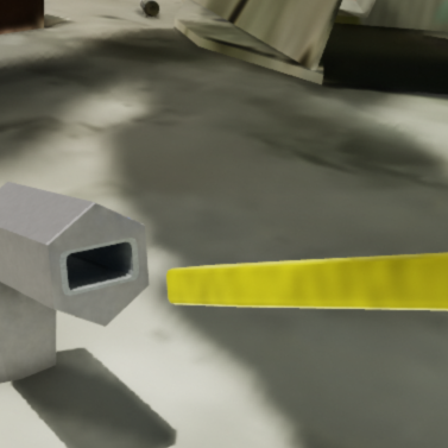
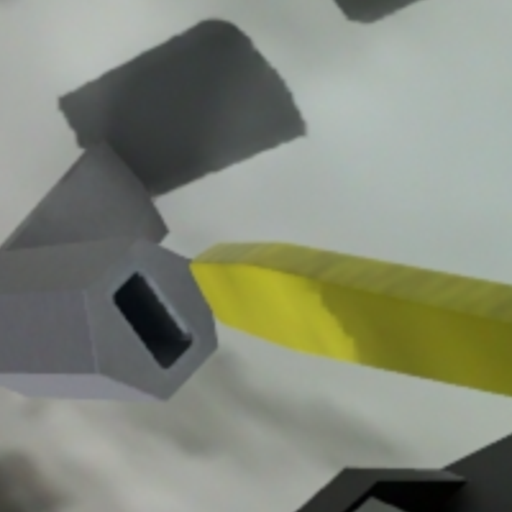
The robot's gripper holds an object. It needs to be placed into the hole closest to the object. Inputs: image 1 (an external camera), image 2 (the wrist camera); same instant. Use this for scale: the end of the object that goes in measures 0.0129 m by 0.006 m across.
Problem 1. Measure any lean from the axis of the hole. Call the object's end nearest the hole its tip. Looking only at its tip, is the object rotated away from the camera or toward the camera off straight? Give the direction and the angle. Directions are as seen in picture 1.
Away from the camera, 5°
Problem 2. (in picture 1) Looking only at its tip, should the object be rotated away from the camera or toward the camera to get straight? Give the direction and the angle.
Toward the camera, 5°
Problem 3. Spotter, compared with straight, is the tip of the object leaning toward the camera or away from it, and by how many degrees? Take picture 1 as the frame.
Away from the camera, 5°
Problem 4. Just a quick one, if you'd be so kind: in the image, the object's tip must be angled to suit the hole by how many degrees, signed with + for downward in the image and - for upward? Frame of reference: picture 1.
-11°
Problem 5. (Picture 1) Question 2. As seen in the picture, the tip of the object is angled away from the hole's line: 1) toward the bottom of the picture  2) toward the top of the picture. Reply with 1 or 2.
1
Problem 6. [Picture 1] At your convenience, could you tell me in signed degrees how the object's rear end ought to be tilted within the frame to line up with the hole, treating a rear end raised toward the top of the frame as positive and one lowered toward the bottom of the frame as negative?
-11°
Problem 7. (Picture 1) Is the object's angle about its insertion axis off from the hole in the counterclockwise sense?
No.
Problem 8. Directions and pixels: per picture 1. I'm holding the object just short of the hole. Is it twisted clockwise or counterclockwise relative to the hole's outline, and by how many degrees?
Clockwise, 7 degrees.
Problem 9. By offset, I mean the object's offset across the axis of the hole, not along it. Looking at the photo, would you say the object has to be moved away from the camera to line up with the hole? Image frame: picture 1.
No
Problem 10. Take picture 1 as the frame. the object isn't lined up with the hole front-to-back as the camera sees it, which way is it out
back, away from the camera
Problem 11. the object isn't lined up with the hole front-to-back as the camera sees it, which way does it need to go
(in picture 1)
forward, toward the camera
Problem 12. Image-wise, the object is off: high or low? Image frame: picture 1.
High
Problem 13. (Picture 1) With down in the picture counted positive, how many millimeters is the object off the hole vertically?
-2 mm
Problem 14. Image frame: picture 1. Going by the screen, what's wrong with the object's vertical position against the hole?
It's high
